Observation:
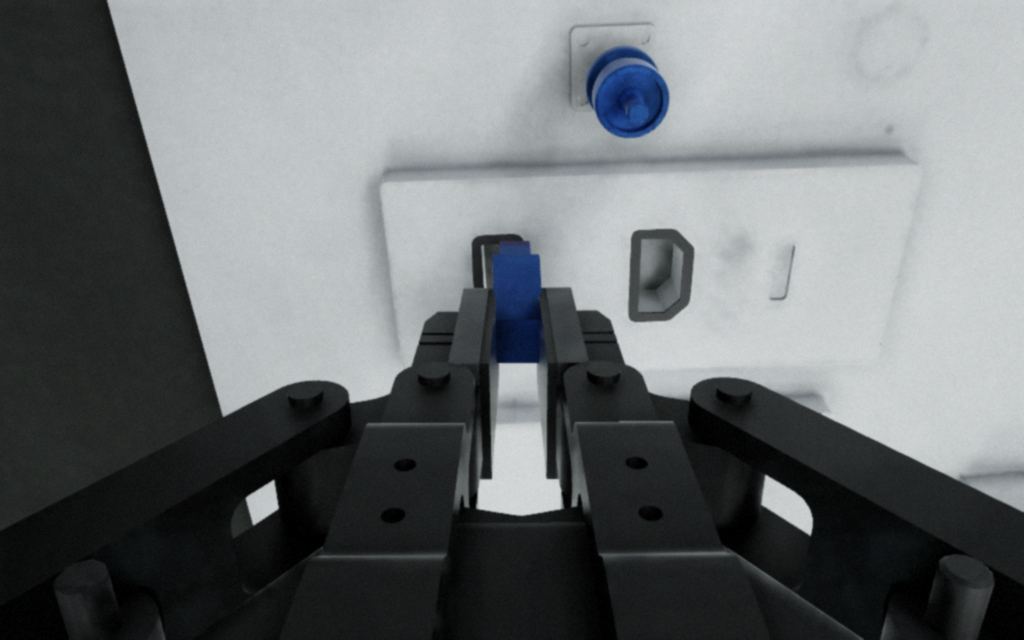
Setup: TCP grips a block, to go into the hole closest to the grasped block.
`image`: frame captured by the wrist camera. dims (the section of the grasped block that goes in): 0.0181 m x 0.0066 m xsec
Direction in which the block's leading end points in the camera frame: [-0.02, -0.50, 0.87]

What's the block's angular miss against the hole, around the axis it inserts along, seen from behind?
2 degrees clockwise

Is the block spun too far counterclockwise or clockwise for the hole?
Clockwise
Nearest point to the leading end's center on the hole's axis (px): [499, 294]
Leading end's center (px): [514, 277]

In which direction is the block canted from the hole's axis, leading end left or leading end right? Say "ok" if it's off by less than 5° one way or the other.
ok

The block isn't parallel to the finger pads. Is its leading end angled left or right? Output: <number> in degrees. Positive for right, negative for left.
-1

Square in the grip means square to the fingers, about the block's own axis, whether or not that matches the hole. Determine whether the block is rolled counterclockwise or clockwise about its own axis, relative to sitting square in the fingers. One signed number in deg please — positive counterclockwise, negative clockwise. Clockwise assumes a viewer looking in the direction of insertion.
0

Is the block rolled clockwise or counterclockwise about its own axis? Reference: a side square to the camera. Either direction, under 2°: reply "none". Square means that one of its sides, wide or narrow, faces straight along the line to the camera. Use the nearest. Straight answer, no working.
Clockwise
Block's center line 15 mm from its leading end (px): [516, 310]

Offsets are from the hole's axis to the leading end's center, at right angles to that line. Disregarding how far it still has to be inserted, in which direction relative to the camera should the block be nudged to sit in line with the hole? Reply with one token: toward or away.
away

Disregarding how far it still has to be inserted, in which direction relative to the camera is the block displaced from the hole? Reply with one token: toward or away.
toward
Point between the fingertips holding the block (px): [517, 346]
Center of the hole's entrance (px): [499, 282]

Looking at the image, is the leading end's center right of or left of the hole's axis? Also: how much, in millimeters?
3.4 mm right
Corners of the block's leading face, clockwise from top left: [499, 240], [529, 240], [528, 312], [500, 313]
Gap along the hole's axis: 5.5 mm
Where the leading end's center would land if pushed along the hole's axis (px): [514, 266]
